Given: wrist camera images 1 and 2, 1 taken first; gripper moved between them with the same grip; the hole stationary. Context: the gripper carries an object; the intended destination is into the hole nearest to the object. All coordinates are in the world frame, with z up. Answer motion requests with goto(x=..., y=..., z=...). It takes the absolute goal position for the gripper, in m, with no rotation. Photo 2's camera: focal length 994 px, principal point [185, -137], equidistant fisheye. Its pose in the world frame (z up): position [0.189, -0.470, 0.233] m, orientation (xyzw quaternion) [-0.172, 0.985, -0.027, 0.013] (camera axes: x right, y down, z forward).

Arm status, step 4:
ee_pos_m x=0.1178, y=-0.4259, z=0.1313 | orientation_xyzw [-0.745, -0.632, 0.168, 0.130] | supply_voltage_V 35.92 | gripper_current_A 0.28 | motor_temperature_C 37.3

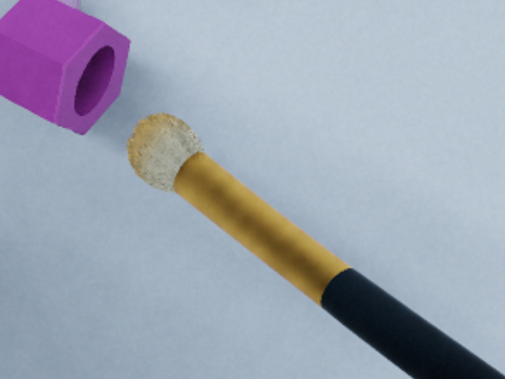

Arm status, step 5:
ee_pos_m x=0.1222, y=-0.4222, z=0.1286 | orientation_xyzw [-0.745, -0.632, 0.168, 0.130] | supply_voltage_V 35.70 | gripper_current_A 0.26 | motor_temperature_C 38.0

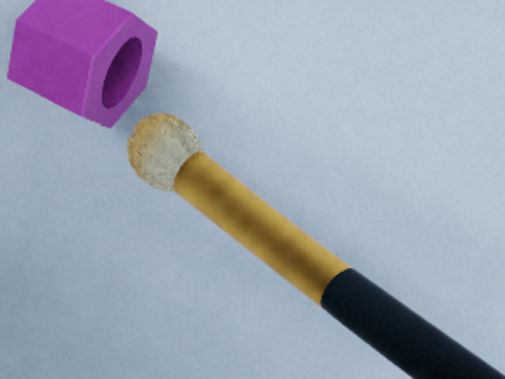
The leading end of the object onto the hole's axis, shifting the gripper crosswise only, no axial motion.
goto(x=0.1217, y=-0.4301, z=0.1276)
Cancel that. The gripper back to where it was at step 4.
goto(x=0.1178, y=-0.4259, z=0.1313)
